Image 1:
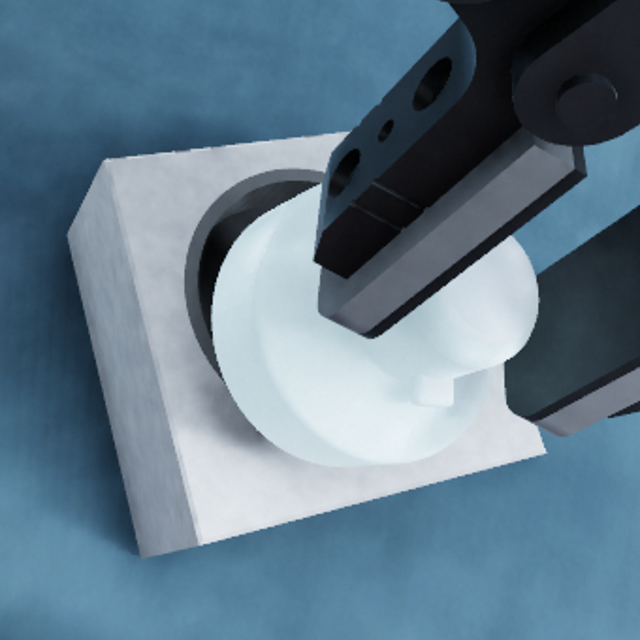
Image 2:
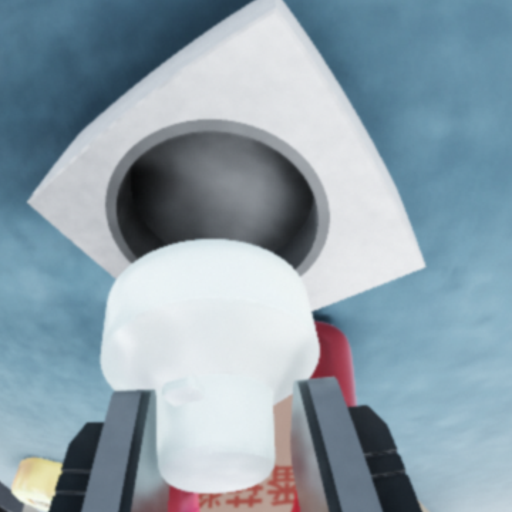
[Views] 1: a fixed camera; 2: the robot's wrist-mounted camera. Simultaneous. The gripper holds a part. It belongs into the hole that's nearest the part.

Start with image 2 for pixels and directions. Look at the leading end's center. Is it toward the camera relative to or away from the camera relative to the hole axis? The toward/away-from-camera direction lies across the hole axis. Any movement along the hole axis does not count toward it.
away
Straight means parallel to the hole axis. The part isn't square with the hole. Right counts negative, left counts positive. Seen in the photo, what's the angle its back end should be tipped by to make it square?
9°
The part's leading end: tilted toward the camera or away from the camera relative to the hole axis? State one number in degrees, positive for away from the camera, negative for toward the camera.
-1
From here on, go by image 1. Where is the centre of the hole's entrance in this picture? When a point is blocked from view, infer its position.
[316, 294]
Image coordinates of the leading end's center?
[330, 329]
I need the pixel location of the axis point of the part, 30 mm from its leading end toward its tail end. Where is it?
[456, 293]
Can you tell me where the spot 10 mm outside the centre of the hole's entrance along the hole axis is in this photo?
[341, 276]
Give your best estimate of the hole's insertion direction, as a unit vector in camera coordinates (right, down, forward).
[-0.28, 0.35, 0.90]
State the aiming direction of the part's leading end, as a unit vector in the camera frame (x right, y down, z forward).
[-0.39, 0.23, 0.89]
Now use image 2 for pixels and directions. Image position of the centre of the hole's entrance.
[215, 224]
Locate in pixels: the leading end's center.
[207, 312]
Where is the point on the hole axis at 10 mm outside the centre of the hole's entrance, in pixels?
[209, 254]
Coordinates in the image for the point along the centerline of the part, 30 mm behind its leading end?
[215, 449]
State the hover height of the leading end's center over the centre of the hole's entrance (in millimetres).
14.8 mm
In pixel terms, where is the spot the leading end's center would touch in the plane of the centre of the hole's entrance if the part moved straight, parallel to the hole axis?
[215, 265]
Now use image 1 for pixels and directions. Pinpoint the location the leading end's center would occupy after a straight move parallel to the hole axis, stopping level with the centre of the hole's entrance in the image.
[294, 353]
